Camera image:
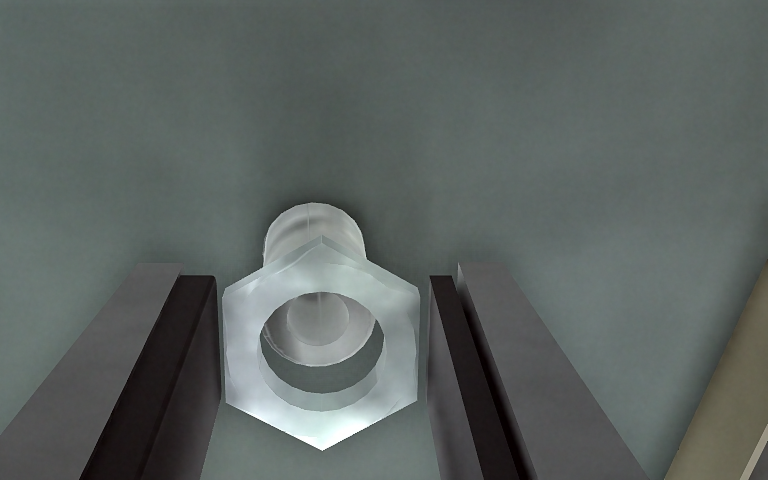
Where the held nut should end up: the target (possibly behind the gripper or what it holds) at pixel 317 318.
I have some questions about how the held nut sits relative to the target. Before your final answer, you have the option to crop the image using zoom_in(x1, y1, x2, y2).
zoom_in(160, 180, 460, 480)
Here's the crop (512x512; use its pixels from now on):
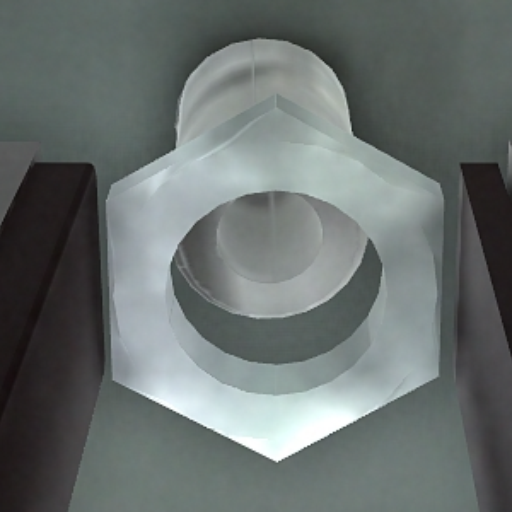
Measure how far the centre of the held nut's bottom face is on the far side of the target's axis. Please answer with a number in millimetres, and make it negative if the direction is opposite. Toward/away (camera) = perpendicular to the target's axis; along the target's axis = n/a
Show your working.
Leading end at [276, 268], target at [269, 236]
Gap along the axis ≈ 1.9 mm
Pushed straight on, it lands at [276, 251]
Its miss has a component of 16.2 px away from the camera
Scale that way ≈ 16.42 px/mm
Offset = 16.2 / 16.42 = 1.0 mm
So: 1.0
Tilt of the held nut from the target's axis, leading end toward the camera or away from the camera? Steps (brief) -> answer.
If it were straight, the held nut would be seen about 27° from end-on
It's seen about 23° from end-on
Its tail end leans 27 - 23 = 4° toward the camera, so its leading end points away from the camera
So: away
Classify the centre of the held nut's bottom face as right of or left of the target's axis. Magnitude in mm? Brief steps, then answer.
Leading end at [276, 268], target at [269, 236]
Gap along the axis ≈ 1.9 mm
Pushed straight on, it lands at [276, 251]
Its miss has a component of 6.1 px right
Scale that way ≈ 18.32 px/mm
Offset = 6.1 / 18.32 = 0.3 mm
So: 0.3 mm right
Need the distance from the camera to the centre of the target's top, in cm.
8.3 cm
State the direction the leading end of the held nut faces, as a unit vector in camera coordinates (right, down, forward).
[-0.06, -0.28, 0.96]
